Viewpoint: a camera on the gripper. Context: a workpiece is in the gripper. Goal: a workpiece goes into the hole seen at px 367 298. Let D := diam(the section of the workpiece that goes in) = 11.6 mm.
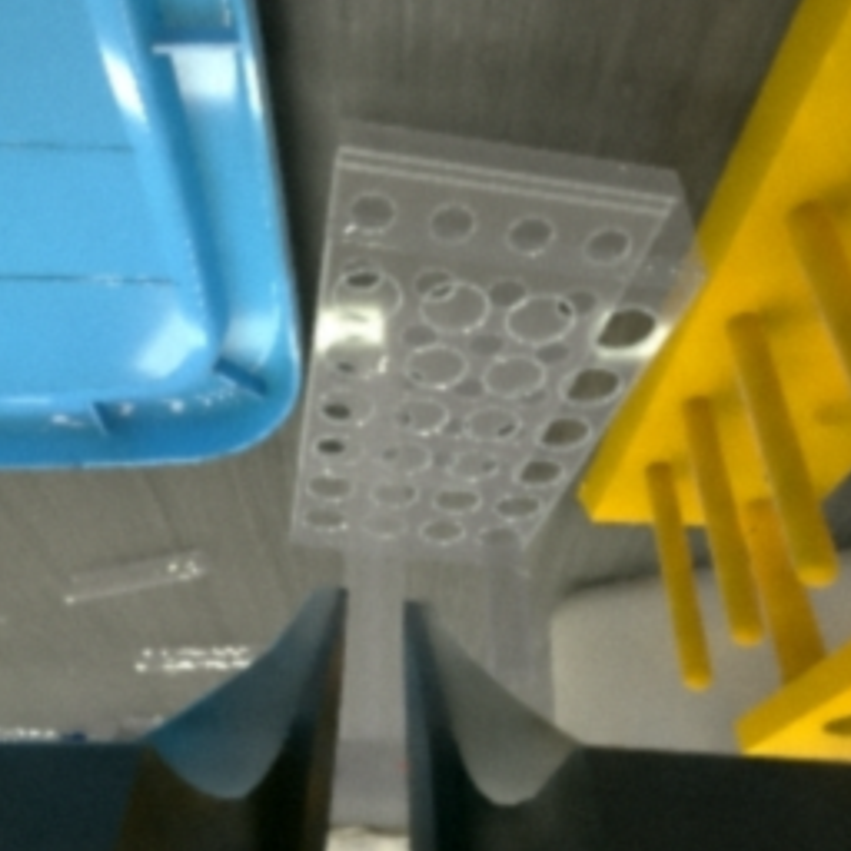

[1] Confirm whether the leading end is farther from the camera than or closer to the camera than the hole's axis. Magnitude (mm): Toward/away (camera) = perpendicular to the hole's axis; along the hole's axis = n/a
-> farther, 9.8 mm

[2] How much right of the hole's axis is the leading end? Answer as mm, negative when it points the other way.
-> 2.9

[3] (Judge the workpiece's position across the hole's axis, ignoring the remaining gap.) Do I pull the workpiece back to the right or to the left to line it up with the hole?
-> left

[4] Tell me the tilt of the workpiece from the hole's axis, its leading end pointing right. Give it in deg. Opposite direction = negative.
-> -1

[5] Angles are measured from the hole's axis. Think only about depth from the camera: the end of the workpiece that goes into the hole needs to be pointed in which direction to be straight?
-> Away from the camera

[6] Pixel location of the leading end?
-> (378, 352)

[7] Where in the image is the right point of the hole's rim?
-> (400, 299)

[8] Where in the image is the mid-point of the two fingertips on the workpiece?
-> (374, 587)

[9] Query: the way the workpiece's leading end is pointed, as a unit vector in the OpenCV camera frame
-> [0.02, -0.95, 0.32]

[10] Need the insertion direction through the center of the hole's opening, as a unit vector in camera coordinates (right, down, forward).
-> [0.04, -0.83, 0.56]

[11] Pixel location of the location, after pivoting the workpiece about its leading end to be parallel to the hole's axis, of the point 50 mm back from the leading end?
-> (369, 561)

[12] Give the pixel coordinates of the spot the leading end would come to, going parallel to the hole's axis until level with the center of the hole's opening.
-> (379, 332)
